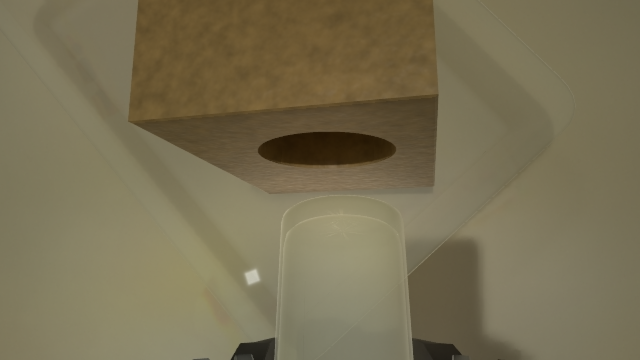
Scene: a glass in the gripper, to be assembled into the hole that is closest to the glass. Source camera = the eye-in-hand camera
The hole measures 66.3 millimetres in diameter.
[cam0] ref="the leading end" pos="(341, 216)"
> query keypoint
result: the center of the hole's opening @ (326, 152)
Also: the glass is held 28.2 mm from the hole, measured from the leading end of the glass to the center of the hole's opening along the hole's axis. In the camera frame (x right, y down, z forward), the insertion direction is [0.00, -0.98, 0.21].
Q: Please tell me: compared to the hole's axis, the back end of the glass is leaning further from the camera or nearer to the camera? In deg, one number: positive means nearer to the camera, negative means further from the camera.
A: 14
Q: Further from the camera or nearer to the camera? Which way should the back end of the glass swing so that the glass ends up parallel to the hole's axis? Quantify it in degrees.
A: 14° further
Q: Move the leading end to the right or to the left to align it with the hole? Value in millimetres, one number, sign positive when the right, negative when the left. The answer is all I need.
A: -7.2
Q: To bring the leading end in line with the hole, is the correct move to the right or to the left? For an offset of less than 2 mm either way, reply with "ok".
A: left
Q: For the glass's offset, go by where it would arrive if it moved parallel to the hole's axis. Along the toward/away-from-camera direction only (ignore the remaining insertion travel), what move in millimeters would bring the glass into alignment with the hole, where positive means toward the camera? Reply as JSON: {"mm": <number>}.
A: {"mm": 22.7}
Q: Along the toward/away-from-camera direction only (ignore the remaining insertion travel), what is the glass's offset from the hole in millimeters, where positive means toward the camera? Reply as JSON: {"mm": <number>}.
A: {"mm": -22.7}
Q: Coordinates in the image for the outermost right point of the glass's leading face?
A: (399, 216)
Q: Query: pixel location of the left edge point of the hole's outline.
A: (258, 153)
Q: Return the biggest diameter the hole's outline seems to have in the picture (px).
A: 139
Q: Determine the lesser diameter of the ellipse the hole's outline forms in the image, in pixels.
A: 37
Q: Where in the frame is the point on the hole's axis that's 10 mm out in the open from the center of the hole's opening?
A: (327, 172)
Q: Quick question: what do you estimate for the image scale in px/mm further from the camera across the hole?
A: 0.5
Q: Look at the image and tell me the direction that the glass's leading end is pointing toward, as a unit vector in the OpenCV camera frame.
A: [0.01, -0.90, 0.44]
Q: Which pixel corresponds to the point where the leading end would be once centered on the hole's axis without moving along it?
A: (327, 210)
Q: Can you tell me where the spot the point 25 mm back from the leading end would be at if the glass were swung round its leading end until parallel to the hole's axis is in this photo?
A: (342, 265)
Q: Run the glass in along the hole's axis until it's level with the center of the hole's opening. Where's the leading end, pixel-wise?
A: (341, 163)
